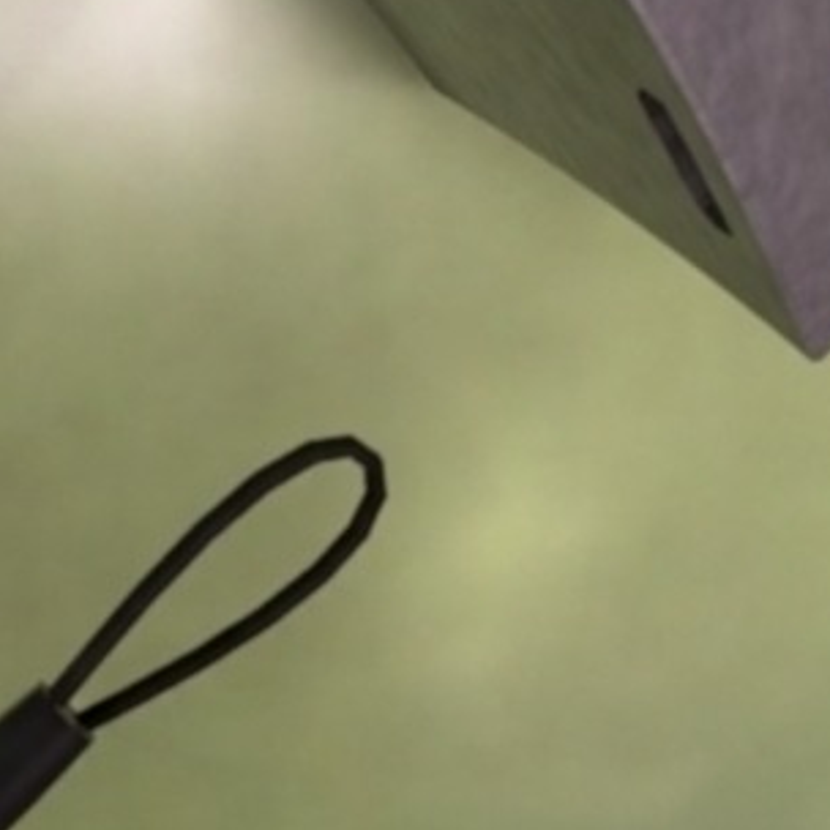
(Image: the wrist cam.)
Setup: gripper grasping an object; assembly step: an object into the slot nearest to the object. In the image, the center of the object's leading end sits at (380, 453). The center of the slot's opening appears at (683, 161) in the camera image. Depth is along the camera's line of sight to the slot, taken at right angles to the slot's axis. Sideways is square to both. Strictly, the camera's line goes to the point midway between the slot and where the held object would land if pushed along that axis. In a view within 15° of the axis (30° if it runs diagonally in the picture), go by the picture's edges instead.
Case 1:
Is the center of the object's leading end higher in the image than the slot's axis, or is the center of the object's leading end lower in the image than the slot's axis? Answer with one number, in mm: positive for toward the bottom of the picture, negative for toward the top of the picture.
2
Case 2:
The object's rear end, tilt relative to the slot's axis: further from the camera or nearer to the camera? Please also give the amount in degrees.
10 deg nearer
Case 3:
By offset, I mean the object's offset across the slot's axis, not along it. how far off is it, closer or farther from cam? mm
closer, 4 mm
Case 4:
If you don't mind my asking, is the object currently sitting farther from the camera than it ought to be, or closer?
closer
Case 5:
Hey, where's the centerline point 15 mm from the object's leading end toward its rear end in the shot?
(196, 606)
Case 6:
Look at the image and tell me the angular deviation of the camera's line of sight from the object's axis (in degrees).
80
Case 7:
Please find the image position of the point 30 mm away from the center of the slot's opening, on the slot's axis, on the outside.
(343, 447)
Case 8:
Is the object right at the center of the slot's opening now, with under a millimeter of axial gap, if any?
no
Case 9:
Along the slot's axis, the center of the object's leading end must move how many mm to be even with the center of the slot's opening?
28 mm
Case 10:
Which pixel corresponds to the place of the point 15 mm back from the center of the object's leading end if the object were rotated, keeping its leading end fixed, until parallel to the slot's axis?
(196, 602)
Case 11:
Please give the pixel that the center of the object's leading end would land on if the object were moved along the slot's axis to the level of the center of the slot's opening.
(714, 173)
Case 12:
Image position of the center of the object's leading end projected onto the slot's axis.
(362, 431)
